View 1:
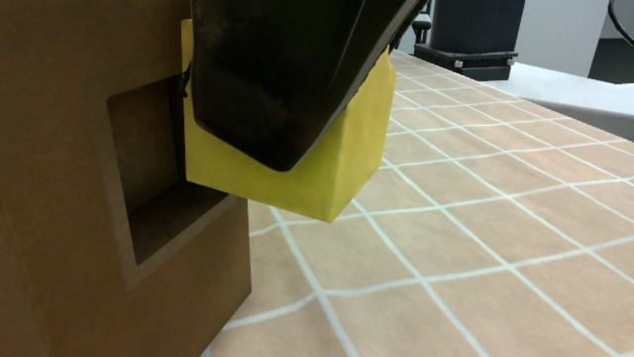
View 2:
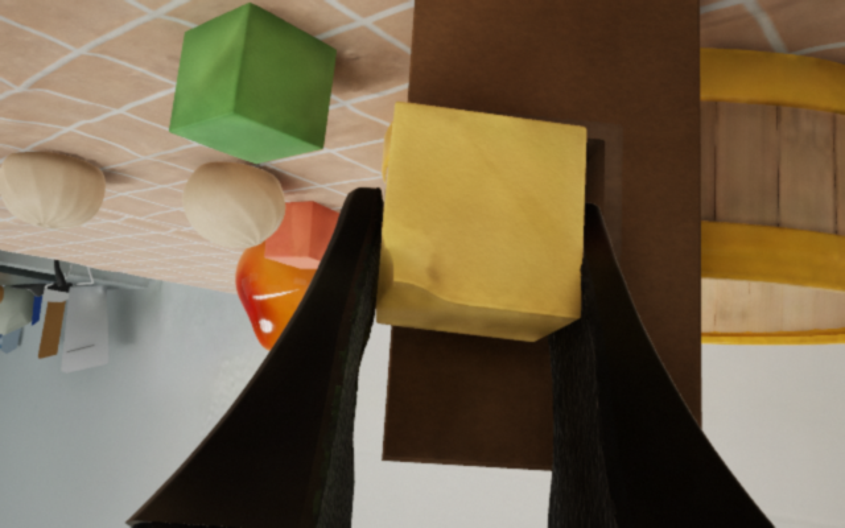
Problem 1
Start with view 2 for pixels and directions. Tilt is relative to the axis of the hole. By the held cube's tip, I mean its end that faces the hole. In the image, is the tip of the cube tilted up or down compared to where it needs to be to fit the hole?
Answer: down
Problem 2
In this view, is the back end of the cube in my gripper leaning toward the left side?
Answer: No
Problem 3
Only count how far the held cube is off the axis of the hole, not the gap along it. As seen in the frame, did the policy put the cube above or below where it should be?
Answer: Below
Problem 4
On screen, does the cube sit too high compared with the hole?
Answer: No
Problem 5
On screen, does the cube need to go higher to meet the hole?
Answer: Yes
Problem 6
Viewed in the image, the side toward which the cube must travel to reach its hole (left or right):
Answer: Right
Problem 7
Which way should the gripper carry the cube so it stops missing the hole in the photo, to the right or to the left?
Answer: It should carry it to the right.
